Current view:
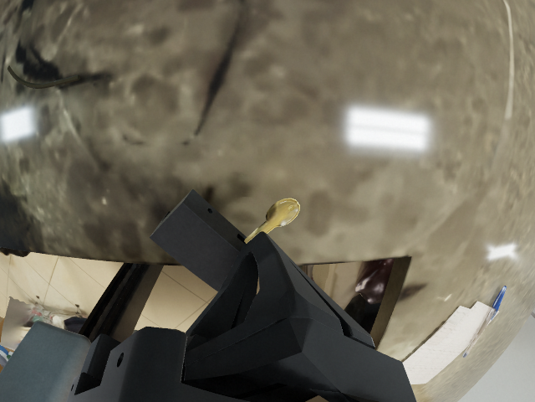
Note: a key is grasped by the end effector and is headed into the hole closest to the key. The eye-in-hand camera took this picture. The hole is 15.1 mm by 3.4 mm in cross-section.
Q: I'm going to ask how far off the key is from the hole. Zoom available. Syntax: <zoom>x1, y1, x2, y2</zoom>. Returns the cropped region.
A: <zoom>210, 180, 310, 280</zoom>
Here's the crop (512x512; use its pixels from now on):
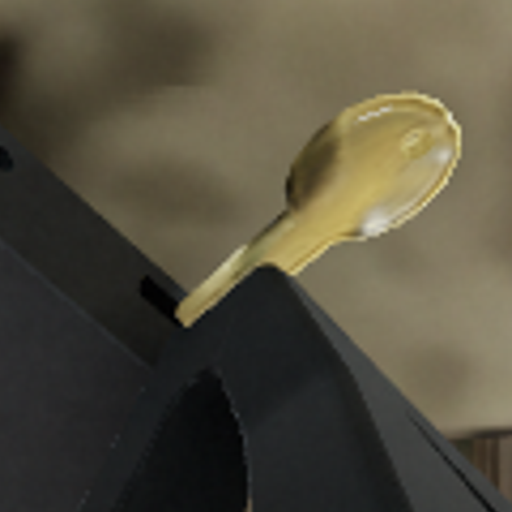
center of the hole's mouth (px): (189, 324)
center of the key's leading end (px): (194, 325)
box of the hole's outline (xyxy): [135, 271, 240, 376]
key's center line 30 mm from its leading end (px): (407, 139)
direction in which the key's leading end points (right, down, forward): [-0.71, 0.65, 0.27]
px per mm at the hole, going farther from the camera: 5.2
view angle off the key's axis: 65°
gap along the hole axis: 4.0 mm
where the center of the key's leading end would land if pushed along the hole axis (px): (168, 343)

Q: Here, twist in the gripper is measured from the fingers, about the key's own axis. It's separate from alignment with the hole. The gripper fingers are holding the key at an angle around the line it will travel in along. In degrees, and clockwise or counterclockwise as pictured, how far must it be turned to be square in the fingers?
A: 26 degrees, clockwise

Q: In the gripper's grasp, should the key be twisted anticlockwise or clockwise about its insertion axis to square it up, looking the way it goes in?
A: Clockwise

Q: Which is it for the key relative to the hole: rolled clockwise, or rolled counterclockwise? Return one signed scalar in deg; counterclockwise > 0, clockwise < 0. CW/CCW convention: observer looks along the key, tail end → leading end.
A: +32

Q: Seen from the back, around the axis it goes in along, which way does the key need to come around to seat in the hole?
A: Clockwise

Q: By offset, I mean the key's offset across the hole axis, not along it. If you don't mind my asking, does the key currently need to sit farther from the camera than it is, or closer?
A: farther

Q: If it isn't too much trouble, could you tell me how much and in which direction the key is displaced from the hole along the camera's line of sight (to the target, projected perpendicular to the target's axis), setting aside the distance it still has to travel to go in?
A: 5.2 mm toward the camera

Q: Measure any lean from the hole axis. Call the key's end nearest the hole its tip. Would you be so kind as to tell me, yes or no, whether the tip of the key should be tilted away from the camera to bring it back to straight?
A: Yes
